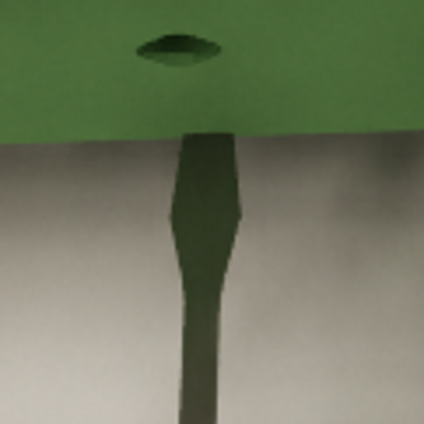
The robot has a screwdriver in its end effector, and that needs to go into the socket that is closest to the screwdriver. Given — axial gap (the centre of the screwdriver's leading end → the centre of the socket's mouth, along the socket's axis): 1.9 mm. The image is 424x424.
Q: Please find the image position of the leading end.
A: [208, 134]
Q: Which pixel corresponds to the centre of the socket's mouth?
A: [179, 50]
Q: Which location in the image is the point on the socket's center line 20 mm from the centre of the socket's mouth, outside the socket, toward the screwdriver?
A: [163, 264]
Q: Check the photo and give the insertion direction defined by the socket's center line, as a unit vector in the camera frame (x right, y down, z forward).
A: [0.06, -0.89, 0.45]
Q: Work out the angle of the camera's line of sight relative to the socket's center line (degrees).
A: 48 deg
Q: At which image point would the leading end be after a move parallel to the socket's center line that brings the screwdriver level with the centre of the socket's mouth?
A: [209, 115]
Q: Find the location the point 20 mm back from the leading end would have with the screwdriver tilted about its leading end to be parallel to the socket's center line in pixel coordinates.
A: [195, 345]
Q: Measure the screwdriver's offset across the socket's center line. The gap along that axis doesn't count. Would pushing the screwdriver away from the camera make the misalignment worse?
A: Yes
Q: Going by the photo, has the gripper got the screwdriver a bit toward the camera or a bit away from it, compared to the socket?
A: A bit away from the camera, 7.1 mm.
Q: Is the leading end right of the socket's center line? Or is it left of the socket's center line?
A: right
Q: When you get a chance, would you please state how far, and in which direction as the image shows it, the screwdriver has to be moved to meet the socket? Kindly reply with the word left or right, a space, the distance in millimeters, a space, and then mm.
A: left 2.7 mm
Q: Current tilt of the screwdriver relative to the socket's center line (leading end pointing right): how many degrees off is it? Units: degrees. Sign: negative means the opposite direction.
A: -1
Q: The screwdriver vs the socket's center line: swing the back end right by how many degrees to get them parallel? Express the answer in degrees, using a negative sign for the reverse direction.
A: -1
